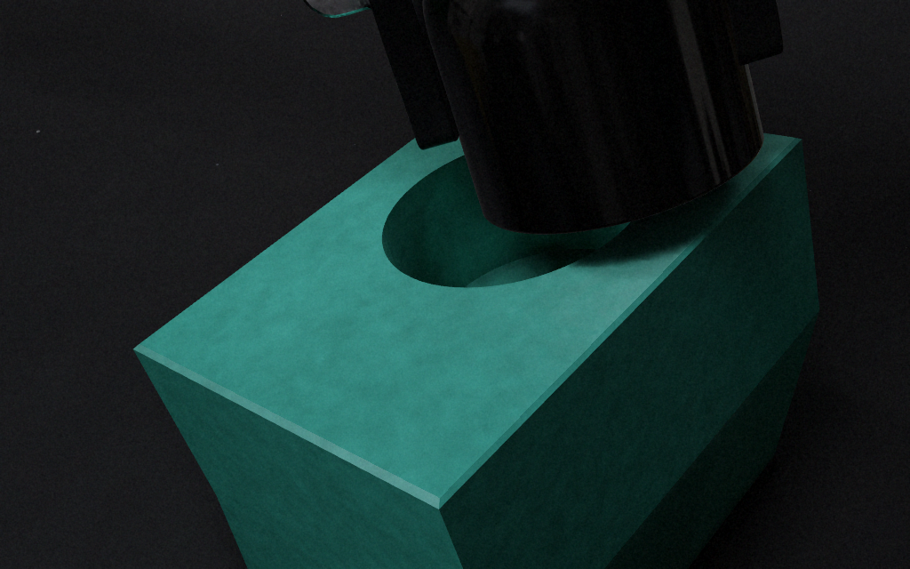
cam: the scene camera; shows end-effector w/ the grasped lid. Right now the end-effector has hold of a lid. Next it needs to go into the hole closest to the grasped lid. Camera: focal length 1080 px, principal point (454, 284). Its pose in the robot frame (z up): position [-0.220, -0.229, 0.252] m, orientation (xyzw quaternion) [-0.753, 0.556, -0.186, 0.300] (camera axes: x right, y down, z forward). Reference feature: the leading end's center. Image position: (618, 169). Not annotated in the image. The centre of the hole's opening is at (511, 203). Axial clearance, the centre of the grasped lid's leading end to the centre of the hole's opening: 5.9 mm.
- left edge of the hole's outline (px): (381, 237)
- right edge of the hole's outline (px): (646, 169)
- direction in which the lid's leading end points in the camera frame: [0.30, 0.87, 0.39]
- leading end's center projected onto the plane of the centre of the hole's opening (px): (624, 196)
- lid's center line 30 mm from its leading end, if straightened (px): (586, 19)
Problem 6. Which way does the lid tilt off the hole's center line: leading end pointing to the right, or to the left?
right
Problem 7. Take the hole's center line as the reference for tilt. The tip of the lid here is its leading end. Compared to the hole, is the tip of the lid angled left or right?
Right.
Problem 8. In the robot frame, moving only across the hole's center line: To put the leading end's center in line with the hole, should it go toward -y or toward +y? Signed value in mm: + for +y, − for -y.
21.6
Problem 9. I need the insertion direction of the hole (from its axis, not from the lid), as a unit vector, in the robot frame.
[-0.15, -0.28, -0.95]
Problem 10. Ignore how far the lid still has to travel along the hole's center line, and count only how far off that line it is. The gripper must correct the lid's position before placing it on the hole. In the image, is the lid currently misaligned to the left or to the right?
To the right
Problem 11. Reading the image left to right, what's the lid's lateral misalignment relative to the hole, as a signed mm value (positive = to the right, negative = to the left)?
+21.1 mm
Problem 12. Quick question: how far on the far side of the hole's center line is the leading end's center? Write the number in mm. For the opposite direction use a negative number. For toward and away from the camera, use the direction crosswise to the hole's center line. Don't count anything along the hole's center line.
-7.7
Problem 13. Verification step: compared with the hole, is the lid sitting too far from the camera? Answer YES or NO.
NO
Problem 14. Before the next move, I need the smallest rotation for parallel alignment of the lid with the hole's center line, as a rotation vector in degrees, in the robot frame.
[6, -9, 2]
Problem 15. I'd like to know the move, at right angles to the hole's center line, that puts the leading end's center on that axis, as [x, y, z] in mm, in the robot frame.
[-1.6, 21.6, -6.1]
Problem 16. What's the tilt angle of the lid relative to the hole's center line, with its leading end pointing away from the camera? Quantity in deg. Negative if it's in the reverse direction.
-10
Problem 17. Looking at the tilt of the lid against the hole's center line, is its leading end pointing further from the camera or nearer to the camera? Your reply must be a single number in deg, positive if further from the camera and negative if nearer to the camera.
-10
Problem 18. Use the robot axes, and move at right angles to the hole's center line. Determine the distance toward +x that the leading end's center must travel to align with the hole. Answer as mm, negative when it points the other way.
-1.6
